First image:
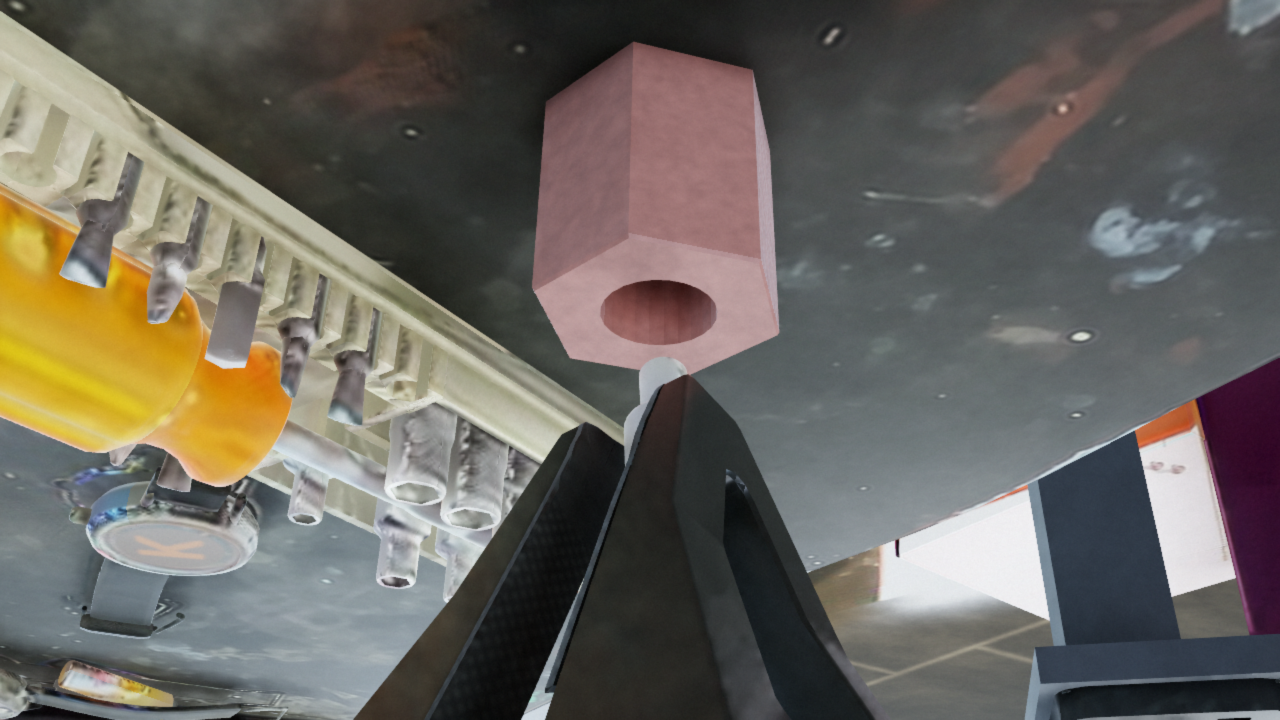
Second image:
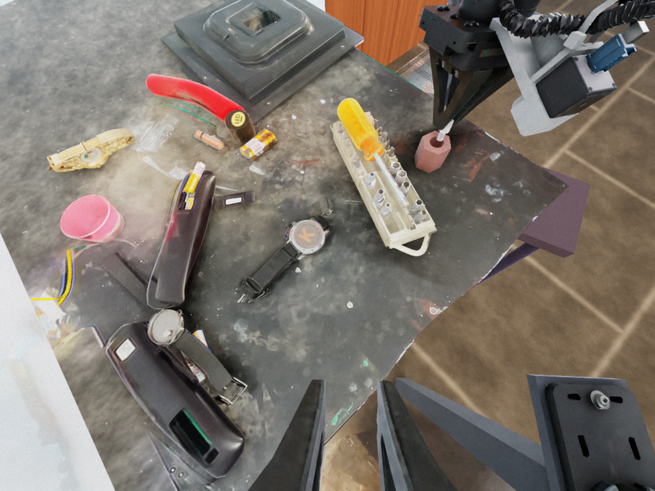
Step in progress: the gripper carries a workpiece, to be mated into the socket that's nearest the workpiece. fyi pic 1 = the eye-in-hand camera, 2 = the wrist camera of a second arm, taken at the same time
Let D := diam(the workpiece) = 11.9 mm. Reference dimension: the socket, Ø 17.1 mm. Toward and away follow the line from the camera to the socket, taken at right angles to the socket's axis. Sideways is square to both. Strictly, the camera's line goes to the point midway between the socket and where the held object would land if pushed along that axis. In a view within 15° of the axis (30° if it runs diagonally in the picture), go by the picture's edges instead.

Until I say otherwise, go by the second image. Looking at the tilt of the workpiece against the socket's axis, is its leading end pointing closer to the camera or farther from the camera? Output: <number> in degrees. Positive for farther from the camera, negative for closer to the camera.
-18

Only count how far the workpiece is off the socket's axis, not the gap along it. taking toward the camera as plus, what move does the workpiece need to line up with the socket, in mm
-3 mm

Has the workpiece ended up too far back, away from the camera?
No

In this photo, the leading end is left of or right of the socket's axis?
right

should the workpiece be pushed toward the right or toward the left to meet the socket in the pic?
toward the left
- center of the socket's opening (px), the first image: (658, 313)
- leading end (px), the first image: (663, 373)
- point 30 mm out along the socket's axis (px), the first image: (657, 500)
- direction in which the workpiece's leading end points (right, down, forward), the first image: [-0.03, -0.66, 0.75]
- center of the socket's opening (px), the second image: (436, 142)
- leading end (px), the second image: (439, 139)
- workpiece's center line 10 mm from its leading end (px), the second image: (443, 131)
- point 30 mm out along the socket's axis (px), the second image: (446, 122)
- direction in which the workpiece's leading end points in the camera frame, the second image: [-0.09, 0.60, 0.80]
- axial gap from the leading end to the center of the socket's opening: 8 mm
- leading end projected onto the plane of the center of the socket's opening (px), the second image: (436, 144)
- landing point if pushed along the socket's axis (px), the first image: (663, 327)

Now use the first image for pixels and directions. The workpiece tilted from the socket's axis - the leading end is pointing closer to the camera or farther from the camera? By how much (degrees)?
17° farther

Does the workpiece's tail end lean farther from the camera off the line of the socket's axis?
no
